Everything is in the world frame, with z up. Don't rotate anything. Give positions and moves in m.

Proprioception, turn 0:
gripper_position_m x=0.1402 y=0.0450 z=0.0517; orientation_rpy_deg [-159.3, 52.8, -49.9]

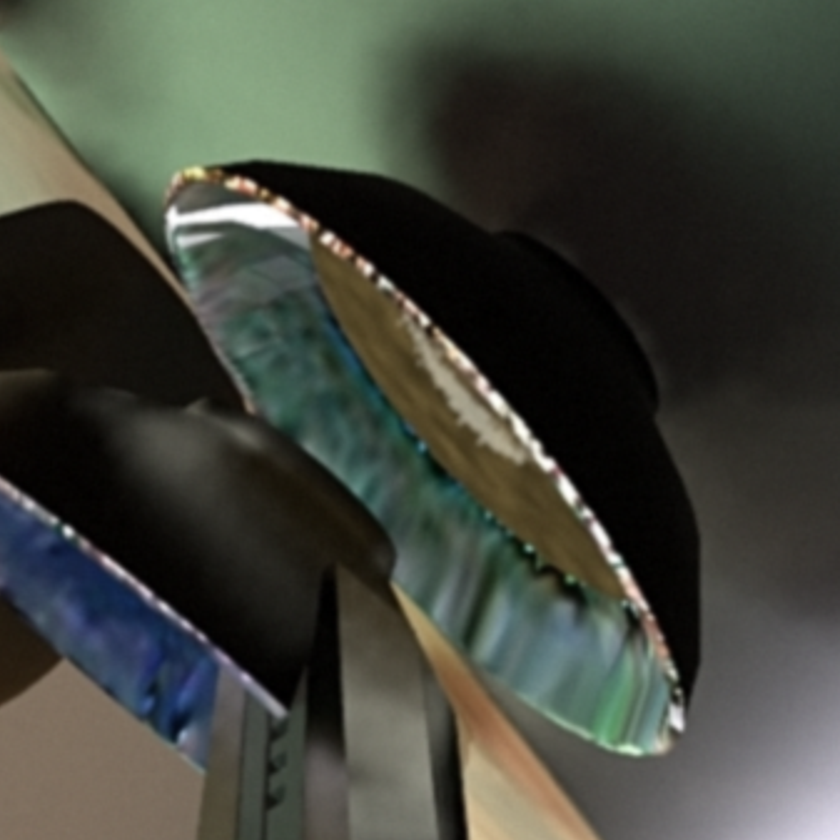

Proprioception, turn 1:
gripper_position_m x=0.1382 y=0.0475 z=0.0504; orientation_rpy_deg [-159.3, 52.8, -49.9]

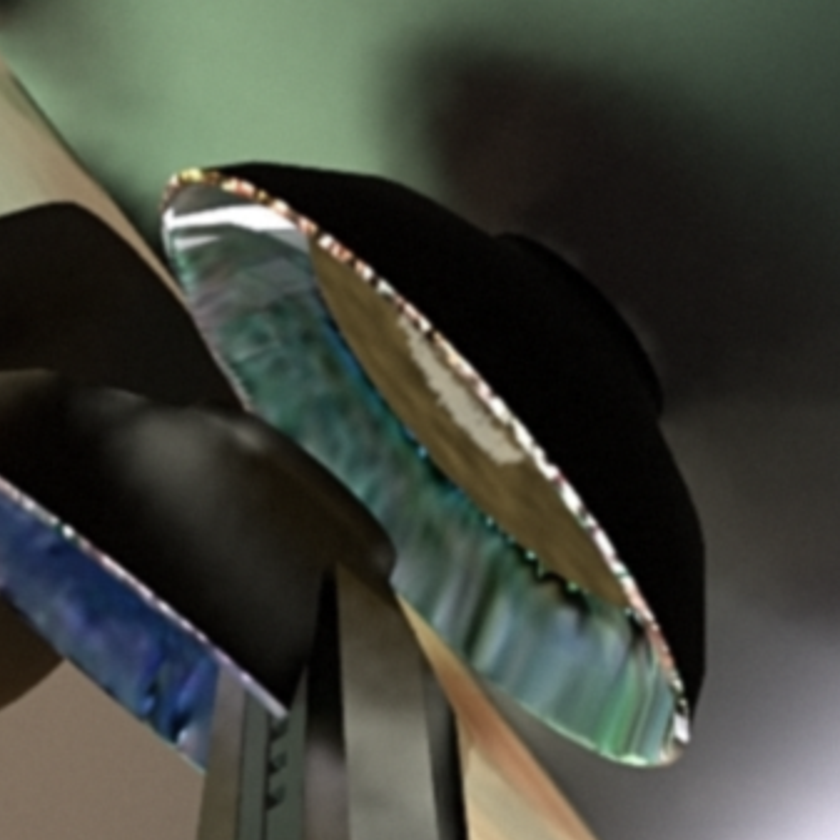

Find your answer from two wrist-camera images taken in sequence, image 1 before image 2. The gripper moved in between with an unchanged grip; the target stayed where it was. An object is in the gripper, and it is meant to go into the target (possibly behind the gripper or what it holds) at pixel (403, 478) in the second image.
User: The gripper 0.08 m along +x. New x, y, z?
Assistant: x=0.2182 y=0.0475 z=0.0504
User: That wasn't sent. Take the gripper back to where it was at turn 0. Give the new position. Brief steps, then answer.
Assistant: Now at x=0.1382 y=0.0475 z=0.0504
Move by x=0.0020 y=-0.0025 z=0.0013
x: 0.1382 + 0.0020 = 0.1402
y: 0.0475 - 0.0025 = 0.0450
z: 0.0504 + 0.0013 = 0.0517
Answer: x=0.1402 y=0.0450 z=0.0517
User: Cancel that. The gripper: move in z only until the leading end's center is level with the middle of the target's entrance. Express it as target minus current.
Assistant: x=0.0000 y=0.0000 z=-0.0090
